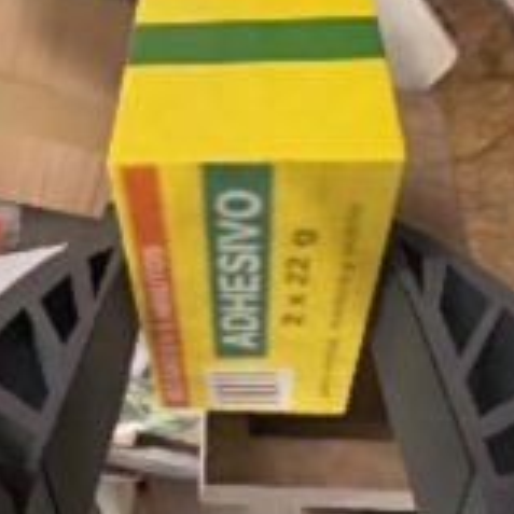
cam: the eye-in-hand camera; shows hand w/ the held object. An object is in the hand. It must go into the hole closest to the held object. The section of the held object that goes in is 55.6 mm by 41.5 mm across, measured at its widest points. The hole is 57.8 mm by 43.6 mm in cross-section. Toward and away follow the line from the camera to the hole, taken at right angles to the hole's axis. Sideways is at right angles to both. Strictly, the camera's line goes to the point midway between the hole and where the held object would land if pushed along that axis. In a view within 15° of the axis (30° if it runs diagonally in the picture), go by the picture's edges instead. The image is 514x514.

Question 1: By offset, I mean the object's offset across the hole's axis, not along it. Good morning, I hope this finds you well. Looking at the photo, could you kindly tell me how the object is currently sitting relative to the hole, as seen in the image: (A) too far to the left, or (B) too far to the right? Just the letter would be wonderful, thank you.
A
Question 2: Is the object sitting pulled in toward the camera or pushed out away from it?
Pulled in toward the camera, 10 mm.
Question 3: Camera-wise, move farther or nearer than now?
Farther
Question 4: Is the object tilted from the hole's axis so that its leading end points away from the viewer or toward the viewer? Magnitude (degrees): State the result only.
6.1 degrees toward
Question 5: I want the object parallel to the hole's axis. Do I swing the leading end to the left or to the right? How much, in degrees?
9.2 degrees left
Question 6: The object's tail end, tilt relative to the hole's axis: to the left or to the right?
Left
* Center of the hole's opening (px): [327, 332]
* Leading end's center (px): [251, 309]
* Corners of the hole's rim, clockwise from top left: [246, 238], [394, 244], [421, 443], [248, 436]
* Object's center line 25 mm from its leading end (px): [249, 245]
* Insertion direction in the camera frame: [-0.04, 0.51, 0.86]
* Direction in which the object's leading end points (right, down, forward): [0.07, 0.64, 0.76]
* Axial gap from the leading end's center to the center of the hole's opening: 17 mm
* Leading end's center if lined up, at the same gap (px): [340, 306]
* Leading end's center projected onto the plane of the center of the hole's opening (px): [244, 335]
